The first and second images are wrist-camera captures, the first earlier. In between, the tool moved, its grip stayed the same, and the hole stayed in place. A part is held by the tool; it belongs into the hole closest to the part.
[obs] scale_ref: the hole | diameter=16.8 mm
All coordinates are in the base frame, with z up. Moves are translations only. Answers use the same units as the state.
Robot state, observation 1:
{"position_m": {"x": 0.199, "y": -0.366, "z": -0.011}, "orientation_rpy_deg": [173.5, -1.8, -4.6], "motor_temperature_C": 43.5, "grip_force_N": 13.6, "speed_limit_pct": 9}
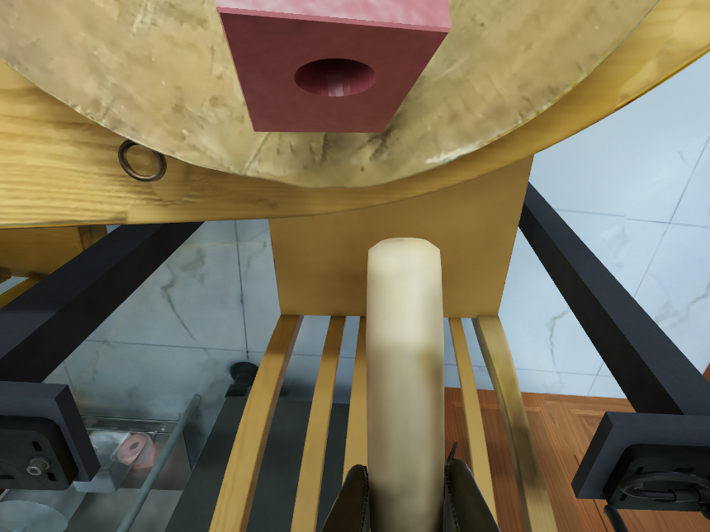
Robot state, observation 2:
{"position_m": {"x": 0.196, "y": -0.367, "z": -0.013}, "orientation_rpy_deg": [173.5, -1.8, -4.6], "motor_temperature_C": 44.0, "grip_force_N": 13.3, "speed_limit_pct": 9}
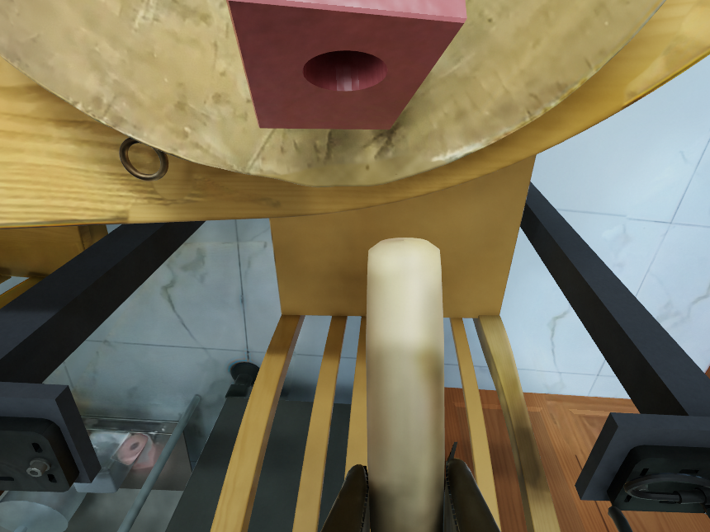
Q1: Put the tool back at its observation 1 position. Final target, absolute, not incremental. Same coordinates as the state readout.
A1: {"x": 0.199, "y": -0.366, "z": -0.011}
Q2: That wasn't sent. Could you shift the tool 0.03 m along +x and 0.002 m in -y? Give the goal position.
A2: {"x": 0.226, "y": -0.369, "z": -0.013}
